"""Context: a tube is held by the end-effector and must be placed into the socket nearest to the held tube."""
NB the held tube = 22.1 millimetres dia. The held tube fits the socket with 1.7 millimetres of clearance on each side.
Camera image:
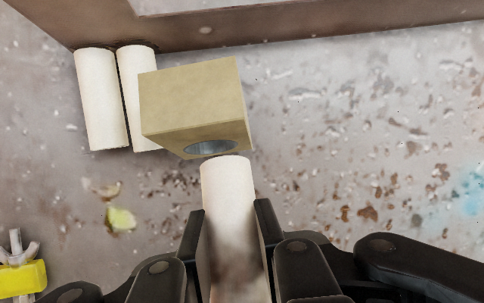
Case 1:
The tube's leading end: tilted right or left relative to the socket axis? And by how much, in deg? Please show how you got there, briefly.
Leading end at (225, 164)
50 mm back along its center line: (239, 290)
If it were straight, that would be at (241, 285)
The difference has a component of 2.3 px left
At about 2.59 px/mm, that's 2.3 / 2.59 = 0.9 mm
Its back end leans asin(0.9 / 50) = 1° that way, so its leading end points right
So: right, 1°
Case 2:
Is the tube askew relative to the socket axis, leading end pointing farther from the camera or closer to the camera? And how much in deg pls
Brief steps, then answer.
Leading end at (225, 164)
50 mm back along its center line: (239, 290)
If it were straight, that would be at (241, 285)
The difference has a component of 6.1 px closer to the camera
At about 0.75 px/mm, that's 6.1 / 0.75 = 8.1 mm
Its back end leans asin(8.1 / 50) = 9° that way, so its leading end points farther from the camera
So: farther, 9°
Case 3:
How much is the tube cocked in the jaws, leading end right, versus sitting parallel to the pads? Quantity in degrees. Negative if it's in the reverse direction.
0
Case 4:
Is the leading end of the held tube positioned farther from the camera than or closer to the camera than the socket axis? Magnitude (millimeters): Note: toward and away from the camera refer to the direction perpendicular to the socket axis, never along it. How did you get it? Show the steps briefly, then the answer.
Leading end at (225, 164), socket at (211, 147)
Gap along the axis ≈ 12.4 mm
Pushed straight in, it lands at (221, 137)
Its miss has a component of 8.7 px closer to the camera
Scale that way ≈ 0.54 px/mm
Offset = 8.7 / 0.54 = 16.1 mm
So: closer, 16.1 mm
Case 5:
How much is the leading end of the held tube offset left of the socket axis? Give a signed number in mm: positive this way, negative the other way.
-5.6
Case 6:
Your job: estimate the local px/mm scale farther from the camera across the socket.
0.5
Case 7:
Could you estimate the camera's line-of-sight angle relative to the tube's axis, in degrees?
70°
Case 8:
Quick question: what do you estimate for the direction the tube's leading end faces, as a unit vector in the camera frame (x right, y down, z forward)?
[-0.14, -0.92, 0.37]
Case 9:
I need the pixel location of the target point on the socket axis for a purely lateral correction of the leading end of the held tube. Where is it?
(213, 171)
